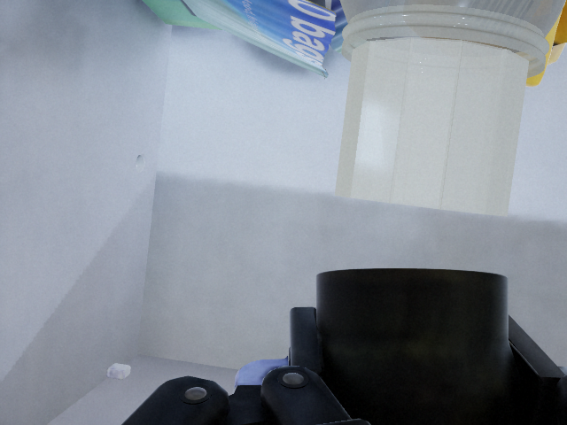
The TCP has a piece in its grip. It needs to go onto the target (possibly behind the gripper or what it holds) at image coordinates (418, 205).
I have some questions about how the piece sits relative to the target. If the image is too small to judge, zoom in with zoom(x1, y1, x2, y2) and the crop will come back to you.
zoom(237, 95, 567, 425)
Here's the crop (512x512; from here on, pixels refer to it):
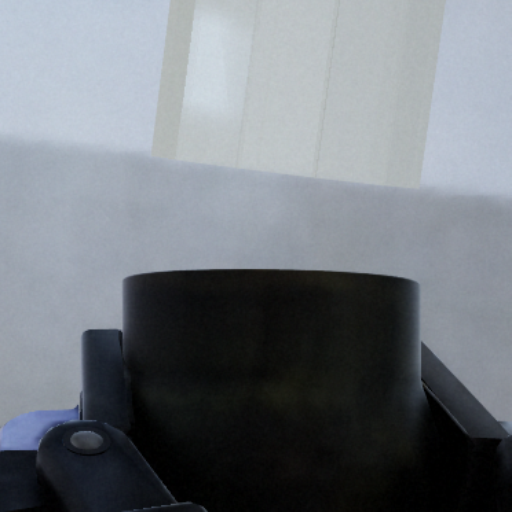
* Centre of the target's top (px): (281, 171)
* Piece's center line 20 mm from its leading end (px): (269, 407)
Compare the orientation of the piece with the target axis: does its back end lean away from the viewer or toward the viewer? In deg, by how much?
12° toward
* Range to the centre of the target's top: 15.1 cm
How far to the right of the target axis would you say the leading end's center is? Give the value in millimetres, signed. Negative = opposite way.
0
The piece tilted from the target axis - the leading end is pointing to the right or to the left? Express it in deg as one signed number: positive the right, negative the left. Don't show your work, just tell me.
-8
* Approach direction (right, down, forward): [0.12, -0.99, -0.06]
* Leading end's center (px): (267, 281)
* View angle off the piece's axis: 85°
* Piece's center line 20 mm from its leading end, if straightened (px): (251, 401)
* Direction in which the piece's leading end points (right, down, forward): [0.02, -0.98, 0.18]
